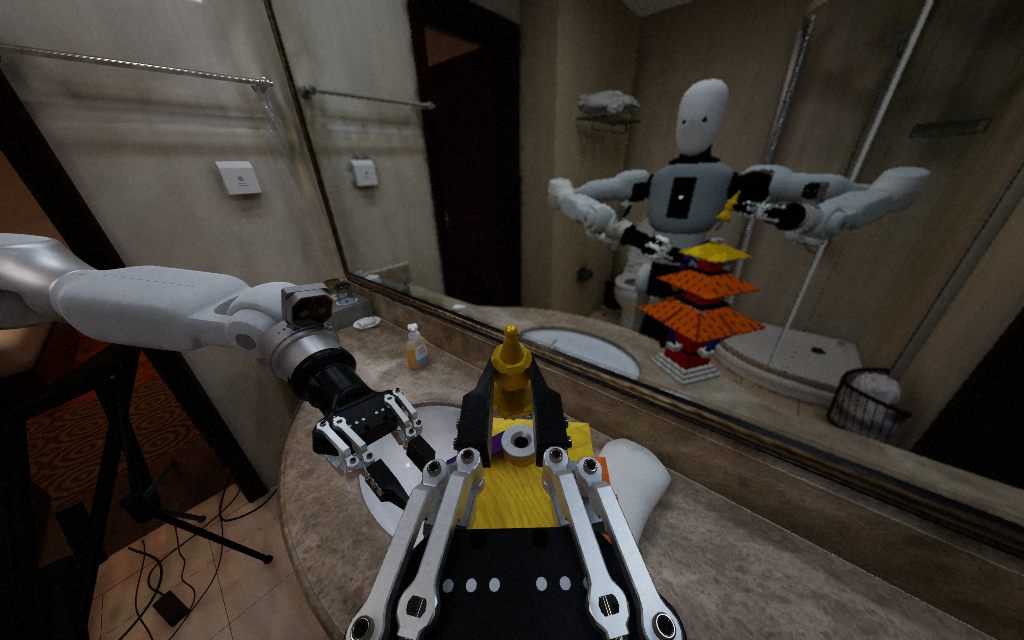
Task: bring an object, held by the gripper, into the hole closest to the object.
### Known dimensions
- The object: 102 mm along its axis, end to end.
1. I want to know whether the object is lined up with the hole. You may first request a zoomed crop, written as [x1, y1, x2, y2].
[470, 360, 570, 460]
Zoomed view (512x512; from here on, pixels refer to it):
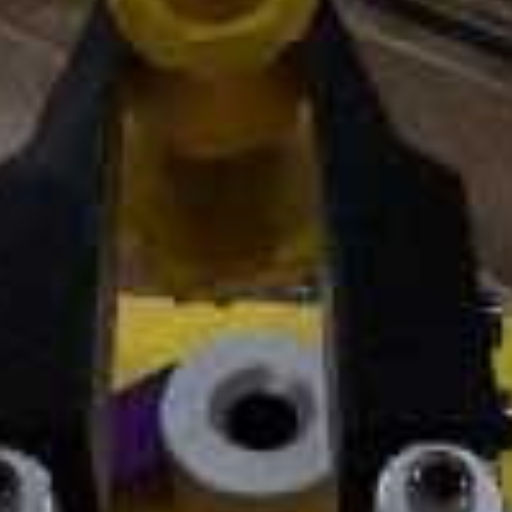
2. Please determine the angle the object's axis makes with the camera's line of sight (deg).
25
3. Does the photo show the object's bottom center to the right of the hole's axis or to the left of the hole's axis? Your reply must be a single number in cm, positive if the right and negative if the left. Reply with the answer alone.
-0.5
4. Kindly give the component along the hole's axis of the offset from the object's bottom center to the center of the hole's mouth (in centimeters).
1.5
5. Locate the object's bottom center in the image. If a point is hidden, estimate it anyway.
[221, 298]
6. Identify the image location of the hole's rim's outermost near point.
[264, 449]
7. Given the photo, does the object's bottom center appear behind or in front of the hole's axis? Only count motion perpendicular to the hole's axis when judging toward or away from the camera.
Behind
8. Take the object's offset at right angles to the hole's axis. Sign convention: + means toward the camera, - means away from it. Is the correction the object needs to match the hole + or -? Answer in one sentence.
The correction is +.
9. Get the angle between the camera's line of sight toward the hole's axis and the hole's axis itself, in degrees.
42
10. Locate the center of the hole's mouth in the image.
[261, 407]
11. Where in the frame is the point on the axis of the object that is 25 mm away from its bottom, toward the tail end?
[219, 215]
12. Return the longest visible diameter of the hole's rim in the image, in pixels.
100
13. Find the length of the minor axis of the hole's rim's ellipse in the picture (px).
80
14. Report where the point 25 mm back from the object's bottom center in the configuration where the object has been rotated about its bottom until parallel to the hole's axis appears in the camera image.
[214, 163]
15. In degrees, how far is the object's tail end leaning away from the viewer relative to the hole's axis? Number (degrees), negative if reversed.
-20
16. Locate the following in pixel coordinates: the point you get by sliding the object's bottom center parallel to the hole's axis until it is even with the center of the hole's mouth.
[225, 375]
